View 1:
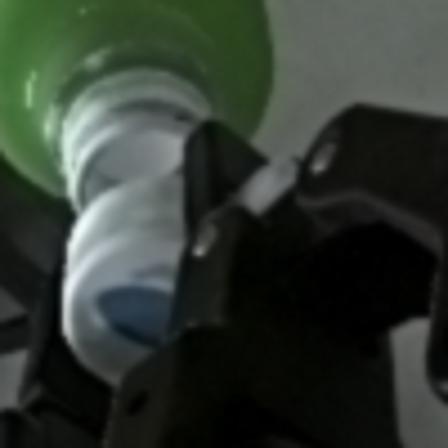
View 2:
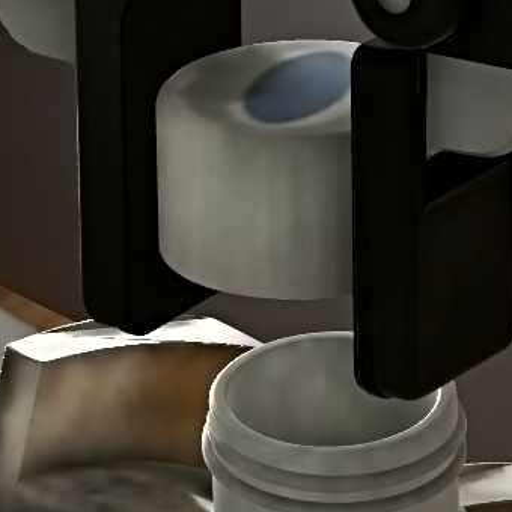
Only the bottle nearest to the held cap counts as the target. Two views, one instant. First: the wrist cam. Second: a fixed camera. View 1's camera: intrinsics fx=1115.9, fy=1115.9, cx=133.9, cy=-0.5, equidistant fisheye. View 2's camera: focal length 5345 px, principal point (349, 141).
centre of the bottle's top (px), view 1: (150, 191)
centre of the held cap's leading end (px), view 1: (164, 259)
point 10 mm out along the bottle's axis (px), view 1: (156, 221)
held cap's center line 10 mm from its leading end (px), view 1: (164, 295)
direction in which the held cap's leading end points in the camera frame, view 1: [0.02, -0.32, 0.95]
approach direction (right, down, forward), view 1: [-0.09, -0.32, 0.94]
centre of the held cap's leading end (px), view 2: (305, 242)
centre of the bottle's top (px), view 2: (332, 390)
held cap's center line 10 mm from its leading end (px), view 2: (303, 151)
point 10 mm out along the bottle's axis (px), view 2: (330, 306)
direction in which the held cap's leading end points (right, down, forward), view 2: [0.03, 0.93, 0.37]
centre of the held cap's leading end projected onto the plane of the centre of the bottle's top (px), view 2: (310, 393)
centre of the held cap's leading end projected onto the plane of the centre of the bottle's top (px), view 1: (151, 204)
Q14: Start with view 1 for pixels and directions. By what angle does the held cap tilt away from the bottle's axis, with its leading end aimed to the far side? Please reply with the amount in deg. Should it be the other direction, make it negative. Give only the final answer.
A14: 1.6
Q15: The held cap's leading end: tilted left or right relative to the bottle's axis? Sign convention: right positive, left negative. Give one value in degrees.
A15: 6.3
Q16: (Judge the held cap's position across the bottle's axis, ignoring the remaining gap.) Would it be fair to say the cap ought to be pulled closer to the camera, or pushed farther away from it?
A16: pulled
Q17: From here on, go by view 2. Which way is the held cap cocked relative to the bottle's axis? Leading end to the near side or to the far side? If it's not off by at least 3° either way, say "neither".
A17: near side
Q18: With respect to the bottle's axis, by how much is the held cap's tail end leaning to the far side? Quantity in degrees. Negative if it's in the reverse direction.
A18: 6.5
